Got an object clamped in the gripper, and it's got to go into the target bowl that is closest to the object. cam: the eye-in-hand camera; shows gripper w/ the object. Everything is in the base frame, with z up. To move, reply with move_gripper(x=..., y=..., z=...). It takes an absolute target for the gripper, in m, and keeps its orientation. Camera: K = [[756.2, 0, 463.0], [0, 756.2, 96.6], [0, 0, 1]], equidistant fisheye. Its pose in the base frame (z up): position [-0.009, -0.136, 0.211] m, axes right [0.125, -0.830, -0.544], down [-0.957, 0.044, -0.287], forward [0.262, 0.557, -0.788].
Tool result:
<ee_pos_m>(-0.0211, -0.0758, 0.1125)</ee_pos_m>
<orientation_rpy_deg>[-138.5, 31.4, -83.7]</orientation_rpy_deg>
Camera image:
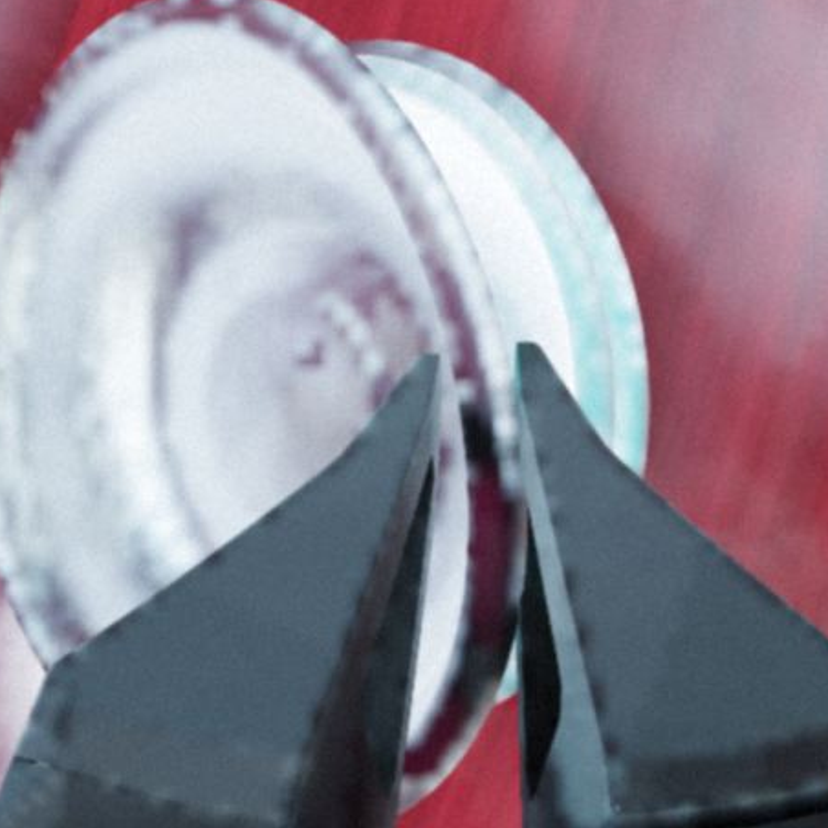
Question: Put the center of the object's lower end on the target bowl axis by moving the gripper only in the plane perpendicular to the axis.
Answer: move_gripper(x=-0.0172, y=-0.0651, z=0.1125)
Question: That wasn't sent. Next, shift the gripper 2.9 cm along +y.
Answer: move_gripper(x=-0.0211, y=-0.0468, z=0.1125)
